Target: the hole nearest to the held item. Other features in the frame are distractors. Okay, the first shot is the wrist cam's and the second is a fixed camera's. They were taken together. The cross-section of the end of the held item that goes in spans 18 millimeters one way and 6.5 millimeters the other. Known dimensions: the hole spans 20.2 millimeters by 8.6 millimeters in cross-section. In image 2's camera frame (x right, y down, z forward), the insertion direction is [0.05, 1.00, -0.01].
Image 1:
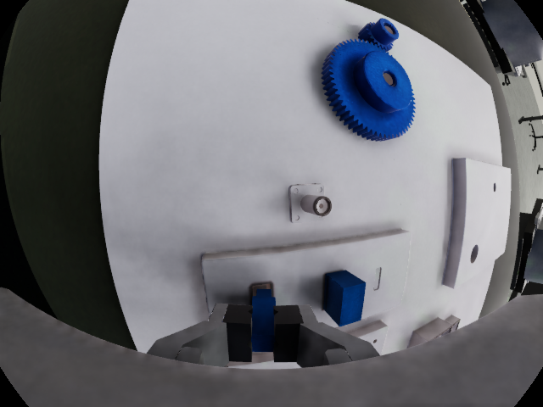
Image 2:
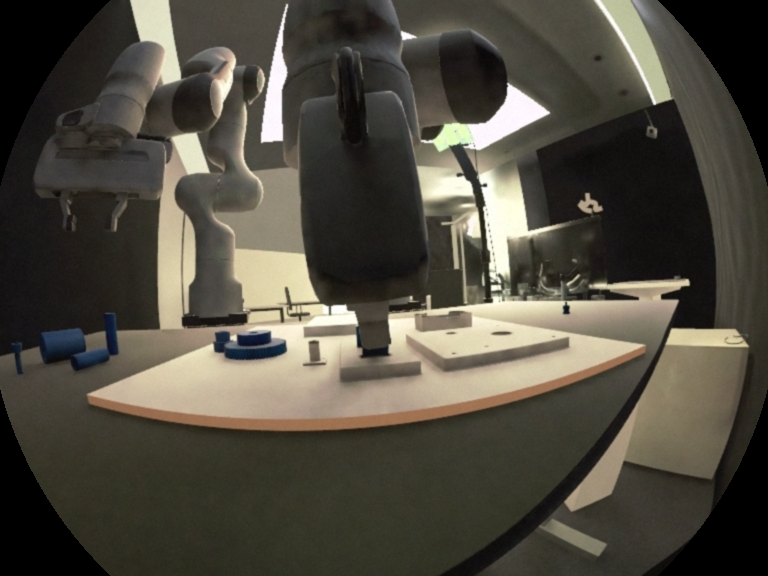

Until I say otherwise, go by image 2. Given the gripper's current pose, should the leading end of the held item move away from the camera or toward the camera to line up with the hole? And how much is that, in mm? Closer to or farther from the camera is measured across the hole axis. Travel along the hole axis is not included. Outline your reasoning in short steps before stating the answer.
Image 2: leading end at (375, 353), hole at (375, 355)
Image 1: leading end at (263, 304), hole at (262, 303)
Let g be the gap along the axis, d the offset away from image 2's camera, and s the offset to the right in image 2
s ≈ 0.0 mm
In image 2 it looks 1.3 mm out along the axis: 0.97 g + 0.23 d = 1.3
In image 1 it looks 0.3 mm across the axis (right is positive): 0.94 d - 0.34 s = 0.3
Solving: g = 1.3 mm, d = 0.3 mm
=> Toward, 0.3 mm

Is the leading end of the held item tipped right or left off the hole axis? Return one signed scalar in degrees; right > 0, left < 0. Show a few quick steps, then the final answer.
Leading end at (375, 353)
10 mm back along its center line: (375, 340)
If it were straight, that would be at (374, 339)
The difference has a component of 1.0 px right
At about 1.47 px/mm, that's 1.0 / 1.47 = 0.7 mm
Its tail end leans asin(0.7 / 10) = 4° that way, so its leading end points left
=> -4

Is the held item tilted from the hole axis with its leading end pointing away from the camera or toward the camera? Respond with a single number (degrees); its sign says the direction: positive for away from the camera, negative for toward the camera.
11
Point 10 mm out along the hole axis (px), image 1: (267, 315)
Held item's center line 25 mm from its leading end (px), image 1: (263, 342)
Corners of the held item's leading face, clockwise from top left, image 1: (256, 288), (271, 288), (270, 319), (257, 319)
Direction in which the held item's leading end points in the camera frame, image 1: [-0.03, -0.14, 0.99]
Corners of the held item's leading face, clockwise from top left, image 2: (362, 352), (387, 351), (388, 355), (362, 355)
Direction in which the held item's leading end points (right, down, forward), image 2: [-0.03, 0.98, 0.17]
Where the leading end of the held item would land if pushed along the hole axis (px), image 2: (375, 355)
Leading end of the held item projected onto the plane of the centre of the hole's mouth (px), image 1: (263, 303)
